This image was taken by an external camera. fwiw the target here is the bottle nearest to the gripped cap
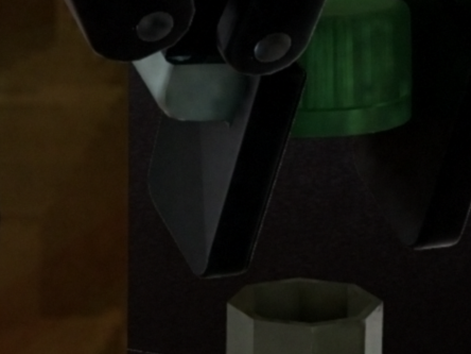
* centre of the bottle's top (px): (305, 301)
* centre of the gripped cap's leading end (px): (314, 117)
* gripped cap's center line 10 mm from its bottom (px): (313, 44)
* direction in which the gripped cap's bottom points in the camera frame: [0.01, 0.97, 0.22]
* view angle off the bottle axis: 72°
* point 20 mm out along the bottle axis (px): (308, 160)
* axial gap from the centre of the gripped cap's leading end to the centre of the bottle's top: 25.8 mm
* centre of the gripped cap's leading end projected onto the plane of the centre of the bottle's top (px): (310, 300)
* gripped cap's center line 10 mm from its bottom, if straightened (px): (315, 45)

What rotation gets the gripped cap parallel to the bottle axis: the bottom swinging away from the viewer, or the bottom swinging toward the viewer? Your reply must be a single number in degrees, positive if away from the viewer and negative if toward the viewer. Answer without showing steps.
4

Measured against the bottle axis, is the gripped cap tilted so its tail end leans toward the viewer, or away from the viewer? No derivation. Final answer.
away

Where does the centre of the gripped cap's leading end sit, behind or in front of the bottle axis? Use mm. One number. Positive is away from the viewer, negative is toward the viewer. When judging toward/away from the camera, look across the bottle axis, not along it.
0.6

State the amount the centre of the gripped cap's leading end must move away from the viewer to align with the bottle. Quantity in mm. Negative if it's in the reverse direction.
-0.6

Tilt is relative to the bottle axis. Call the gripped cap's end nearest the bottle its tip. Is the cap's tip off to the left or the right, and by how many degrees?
The right, 2°

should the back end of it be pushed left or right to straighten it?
right
